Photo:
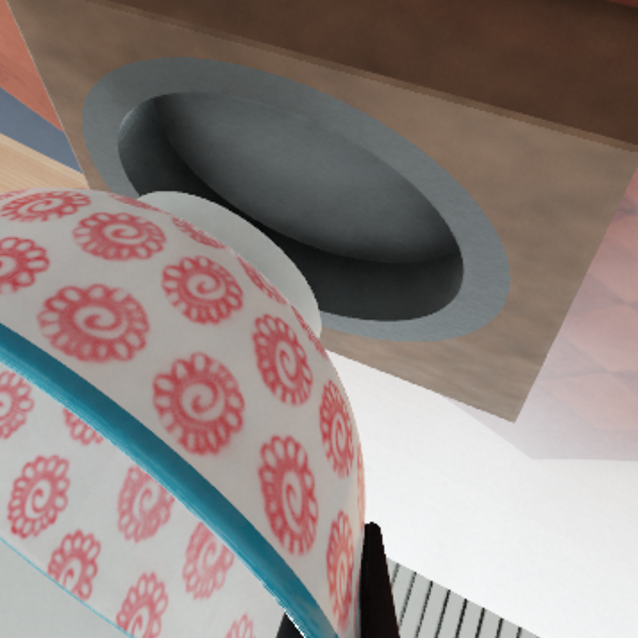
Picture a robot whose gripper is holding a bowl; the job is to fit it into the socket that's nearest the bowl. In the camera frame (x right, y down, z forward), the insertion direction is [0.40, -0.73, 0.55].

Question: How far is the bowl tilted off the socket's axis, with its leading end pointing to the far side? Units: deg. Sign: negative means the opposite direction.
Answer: 7
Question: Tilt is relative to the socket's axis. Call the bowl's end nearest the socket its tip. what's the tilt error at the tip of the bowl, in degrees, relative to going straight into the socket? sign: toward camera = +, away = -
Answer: -7°
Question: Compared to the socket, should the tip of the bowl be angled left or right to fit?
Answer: Left.
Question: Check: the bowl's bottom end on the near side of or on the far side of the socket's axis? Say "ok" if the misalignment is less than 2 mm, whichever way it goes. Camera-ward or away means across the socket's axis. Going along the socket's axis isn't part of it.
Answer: far side
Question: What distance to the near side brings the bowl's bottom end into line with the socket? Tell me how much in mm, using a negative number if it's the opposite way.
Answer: 4
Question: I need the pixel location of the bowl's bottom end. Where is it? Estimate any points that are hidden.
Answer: [222, 274]
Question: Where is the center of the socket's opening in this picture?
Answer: [280, 219]
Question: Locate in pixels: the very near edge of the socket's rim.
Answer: [329, 128]
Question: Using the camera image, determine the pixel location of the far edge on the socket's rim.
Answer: [247, 281]
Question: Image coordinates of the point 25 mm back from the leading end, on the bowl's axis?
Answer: [156, 363]
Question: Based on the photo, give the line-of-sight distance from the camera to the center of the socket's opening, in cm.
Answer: 19.1 cm
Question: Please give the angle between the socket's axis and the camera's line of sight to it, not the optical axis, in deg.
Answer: 63
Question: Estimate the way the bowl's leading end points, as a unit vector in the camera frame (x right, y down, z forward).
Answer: [0.50, -0.59, 0.63]
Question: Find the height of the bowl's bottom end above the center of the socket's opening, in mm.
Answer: 16
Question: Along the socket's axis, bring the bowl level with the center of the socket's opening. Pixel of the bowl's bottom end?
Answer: [253, 214]
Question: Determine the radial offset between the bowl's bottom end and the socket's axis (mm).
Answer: 7
